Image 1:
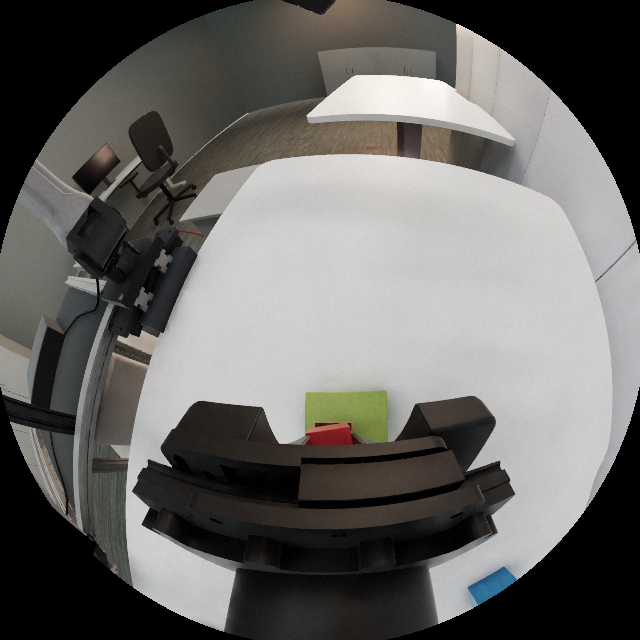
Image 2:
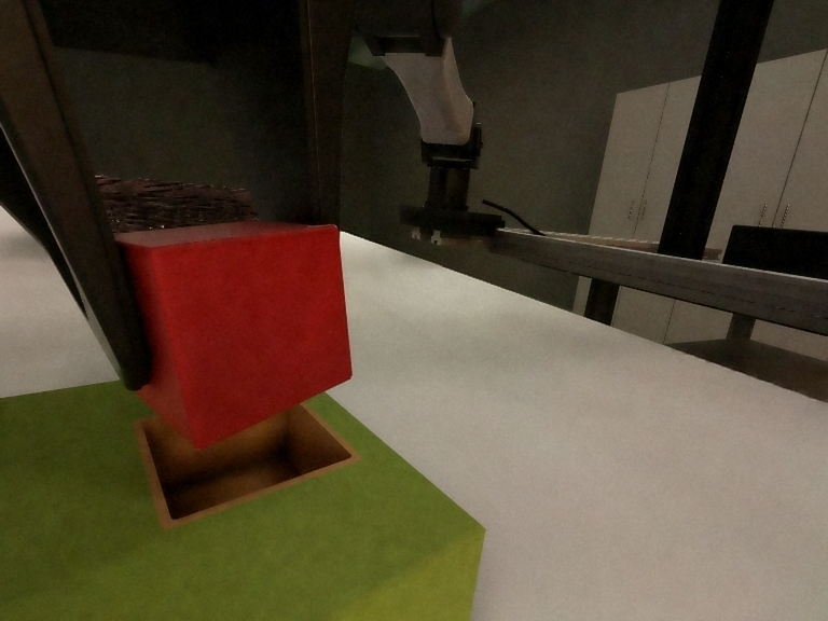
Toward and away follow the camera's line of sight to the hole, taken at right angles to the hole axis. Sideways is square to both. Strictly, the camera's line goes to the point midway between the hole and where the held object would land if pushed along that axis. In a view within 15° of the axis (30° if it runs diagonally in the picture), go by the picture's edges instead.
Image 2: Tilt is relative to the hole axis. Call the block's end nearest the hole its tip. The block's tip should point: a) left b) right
a
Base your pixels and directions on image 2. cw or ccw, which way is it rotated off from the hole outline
ccw
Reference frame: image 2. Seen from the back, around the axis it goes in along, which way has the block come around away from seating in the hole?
Counterclockwise
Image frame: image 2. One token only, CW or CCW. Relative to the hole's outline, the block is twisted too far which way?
CCW
